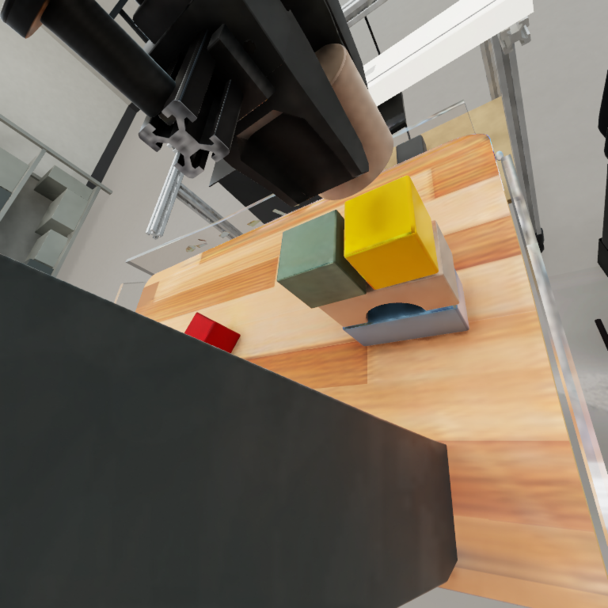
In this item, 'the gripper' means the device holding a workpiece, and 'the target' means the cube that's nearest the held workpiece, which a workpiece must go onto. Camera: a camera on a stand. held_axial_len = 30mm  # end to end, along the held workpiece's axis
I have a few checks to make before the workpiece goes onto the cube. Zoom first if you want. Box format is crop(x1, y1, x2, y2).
crop(250, 100, 480, 330)
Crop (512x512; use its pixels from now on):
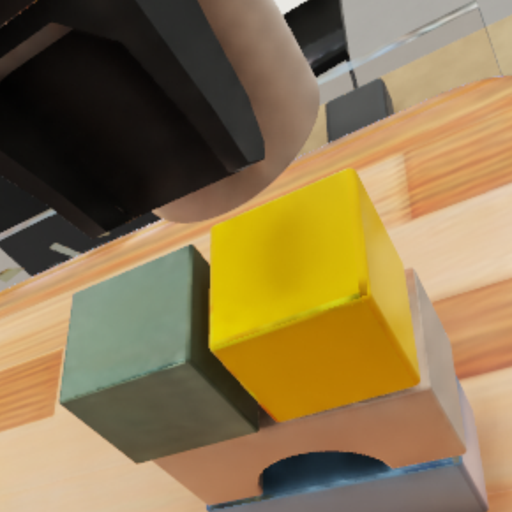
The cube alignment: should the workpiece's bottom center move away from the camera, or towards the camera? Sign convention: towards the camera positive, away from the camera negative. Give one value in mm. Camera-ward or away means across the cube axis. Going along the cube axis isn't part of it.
-1.1
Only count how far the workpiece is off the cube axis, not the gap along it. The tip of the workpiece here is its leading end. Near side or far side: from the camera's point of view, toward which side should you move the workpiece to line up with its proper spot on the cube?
Far side
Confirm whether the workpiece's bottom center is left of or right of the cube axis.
right
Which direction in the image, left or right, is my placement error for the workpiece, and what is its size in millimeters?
Right, 3.0 mm
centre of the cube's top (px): [279, 255]
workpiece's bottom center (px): [227, 144]
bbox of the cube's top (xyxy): [205, 161, 369, 350]
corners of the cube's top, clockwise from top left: [207, 225], [352, 161], [369, 294], [205, 350]
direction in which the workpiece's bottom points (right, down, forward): [0.58, 0.42, 0.70]
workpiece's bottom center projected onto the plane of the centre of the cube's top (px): [296, 248]
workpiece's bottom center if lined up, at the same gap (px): [208, 154]
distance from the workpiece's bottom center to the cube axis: 3.2 mm
